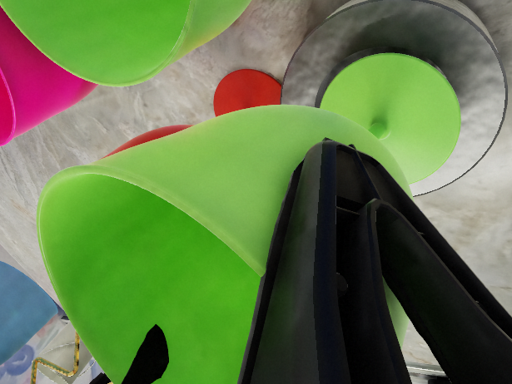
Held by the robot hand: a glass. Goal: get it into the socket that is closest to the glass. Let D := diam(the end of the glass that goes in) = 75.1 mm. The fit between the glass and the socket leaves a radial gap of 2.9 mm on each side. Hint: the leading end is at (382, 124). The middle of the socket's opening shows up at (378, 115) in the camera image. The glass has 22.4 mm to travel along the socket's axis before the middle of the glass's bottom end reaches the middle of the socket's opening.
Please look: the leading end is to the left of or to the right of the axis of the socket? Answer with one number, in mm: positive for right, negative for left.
3.6
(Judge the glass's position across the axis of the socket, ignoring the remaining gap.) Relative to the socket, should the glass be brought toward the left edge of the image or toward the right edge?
It should be brought toward the left edge.
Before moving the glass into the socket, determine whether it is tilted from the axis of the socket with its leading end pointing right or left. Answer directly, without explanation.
right
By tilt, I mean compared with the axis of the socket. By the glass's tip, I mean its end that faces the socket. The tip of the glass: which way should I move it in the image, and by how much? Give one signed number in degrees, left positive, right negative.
10°
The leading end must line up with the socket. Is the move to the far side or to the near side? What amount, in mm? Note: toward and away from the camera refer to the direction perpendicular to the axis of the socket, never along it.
5.1 mm to the far side
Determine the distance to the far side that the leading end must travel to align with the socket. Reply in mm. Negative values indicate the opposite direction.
5.1
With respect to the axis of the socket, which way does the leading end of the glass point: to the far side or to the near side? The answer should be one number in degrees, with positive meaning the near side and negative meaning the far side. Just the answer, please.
-6
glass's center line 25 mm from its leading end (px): (369, 138)
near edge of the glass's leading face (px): (405, 54)
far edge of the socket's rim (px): (363, 168)
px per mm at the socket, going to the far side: 1.5
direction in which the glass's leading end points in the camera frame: [0.54, -0.41, 0.73]
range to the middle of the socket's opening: 22.9 cm
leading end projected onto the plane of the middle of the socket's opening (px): (387, 108)
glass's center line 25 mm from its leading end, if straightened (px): (376, 145)
